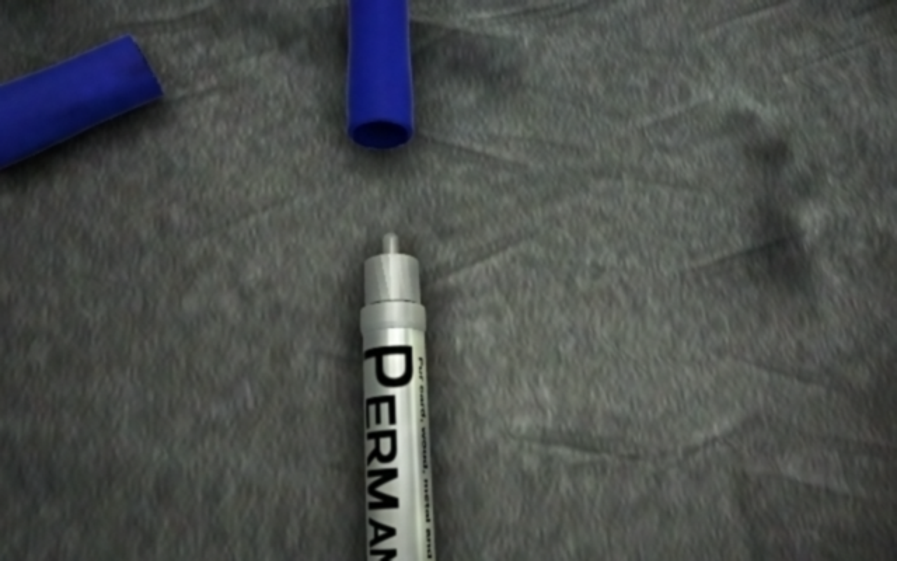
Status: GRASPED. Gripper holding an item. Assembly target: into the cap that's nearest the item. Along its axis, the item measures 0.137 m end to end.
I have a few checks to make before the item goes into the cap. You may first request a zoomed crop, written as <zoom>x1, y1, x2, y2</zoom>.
<zoom>240, 30, 620, 410</zoom>
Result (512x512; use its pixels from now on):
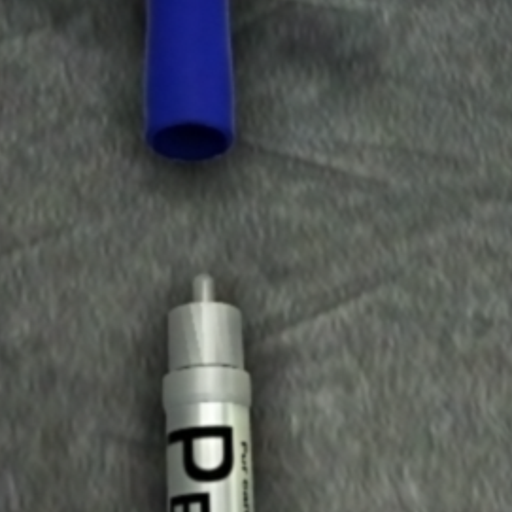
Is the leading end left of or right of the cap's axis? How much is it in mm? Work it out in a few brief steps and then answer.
Leading end at (203, 274), cap at (190, 142)
Gap along the axis ≈ 26.0 mm
Pushed straight in, it lands at (200, 142)
Its miss has a component of 10.6 px right
Scale that way ≈ 5.38 px/mm
Offset = 10.6 / 5.38 = 2.0 mm
Answer: 2.0 mm right
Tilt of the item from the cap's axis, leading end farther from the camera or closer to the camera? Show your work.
If it were straight, the item would be seen about 71° from end-on
It's seen about 67° from end-on
Its back end leans 71 - 67 = 4° closer to the camera, so its leading end points farther from the camera
Answer: farther
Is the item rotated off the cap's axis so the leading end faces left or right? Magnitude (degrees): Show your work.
Leading end at (203, 274)
30 mm back along its center line: (208, 438)
If it were straight, that would be at (206, 440)
The difference has a component of 2.3 px right
At about 5.91 px/mm, that's 2.3 / 5.91 = 0.4 mm
Its back end leans asin(0.4 / 30) = 1° that way, so its leading end points left
Answer: 1 degree left
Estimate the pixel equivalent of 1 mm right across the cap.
5.4
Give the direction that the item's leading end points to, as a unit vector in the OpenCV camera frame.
[-0.06, -0.95, 0.31]
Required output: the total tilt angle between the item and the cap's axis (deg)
3
